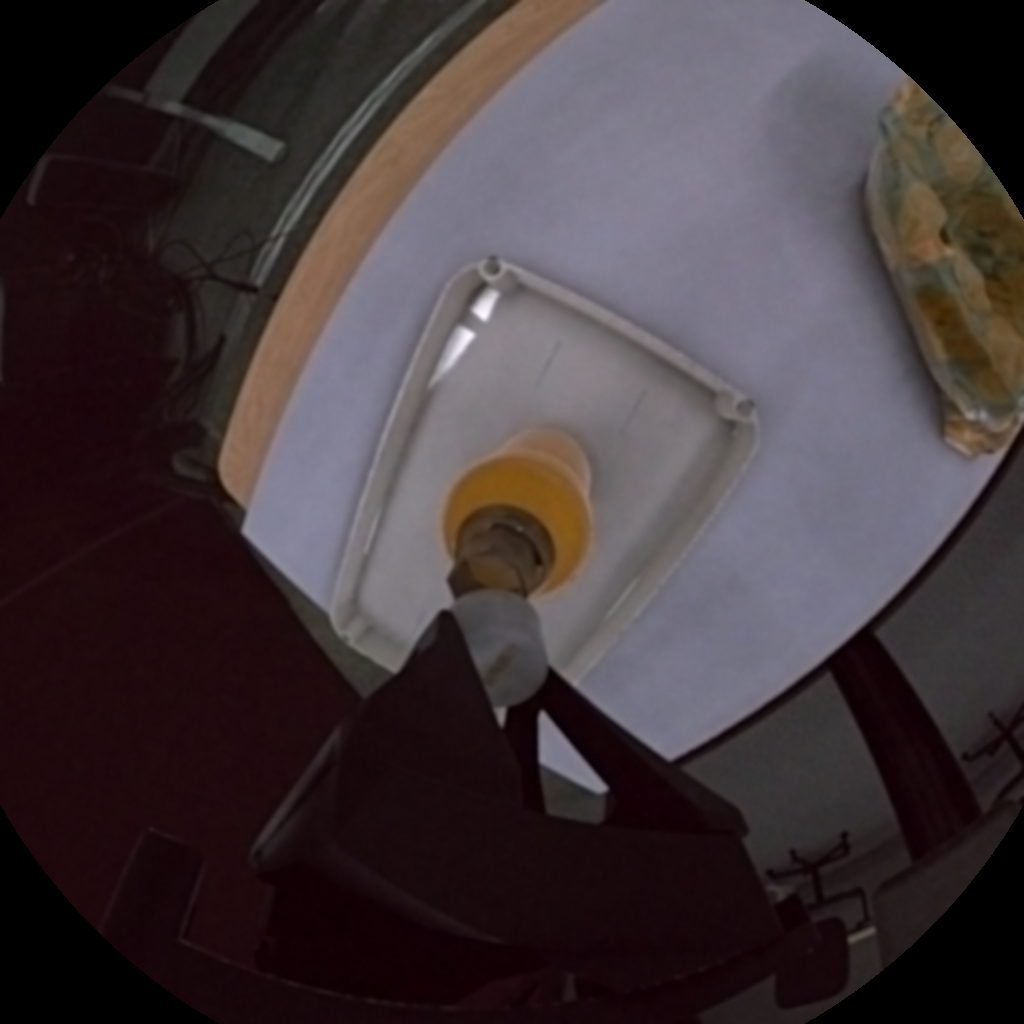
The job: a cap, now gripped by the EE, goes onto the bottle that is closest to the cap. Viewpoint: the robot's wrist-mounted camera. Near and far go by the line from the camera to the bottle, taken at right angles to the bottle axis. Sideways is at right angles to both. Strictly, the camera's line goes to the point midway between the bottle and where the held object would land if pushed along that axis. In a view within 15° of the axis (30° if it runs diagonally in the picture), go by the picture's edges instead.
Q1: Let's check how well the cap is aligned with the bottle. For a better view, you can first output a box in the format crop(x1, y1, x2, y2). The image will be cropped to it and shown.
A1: crop(370, 480, 580, 690)
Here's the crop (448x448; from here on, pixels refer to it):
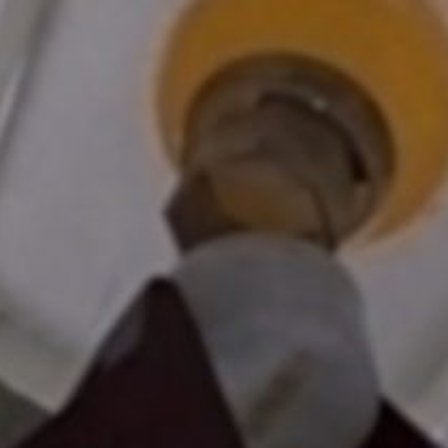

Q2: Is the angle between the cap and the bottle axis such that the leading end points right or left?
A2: left

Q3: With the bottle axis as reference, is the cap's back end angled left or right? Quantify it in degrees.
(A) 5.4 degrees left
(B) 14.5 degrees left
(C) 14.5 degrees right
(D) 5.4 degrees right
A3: C

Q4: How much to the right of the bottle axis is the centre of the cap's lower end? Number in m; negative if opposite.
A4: +0.007

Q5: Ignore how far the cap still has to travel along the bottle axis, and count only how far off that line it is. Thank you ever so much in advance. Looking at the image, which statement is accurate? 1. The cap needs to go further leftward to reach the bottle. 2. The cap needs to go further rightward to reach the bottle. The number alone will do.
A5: 1

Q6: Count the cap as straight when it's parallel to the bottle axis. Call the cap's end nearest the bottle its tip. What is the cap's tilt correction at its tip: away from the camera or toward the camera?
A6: The tip needs 7.9° toward the camera.

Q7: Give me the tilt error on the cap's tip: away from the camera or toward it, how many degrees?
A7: Away from the camera, 7.9°

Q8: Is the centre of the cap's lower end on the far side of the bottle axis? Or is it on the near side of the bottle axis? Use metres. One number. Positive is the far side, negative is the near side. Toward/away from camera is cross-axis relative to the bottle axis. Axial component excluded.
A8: +0.011

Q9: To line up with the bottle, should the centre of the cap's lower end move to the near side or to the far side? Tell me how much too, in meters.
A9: 0.011 m to the near side
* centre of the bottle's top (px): (248, 230)
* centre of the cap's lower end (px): (258, 323)
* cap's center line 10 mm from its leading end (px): (260, 367)
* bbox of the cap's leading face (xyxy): [149, 230, 366, 404]
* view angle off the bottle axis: 35.7 degrees
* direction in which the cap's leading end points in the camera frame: [-0.08, -0.34, 0.94]
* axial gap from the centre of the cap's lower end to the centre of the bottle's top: 0.005 m
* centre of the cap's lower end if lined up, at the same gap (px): (239, 248)
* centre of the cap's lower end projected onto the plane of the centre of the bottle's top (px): (266, 304)
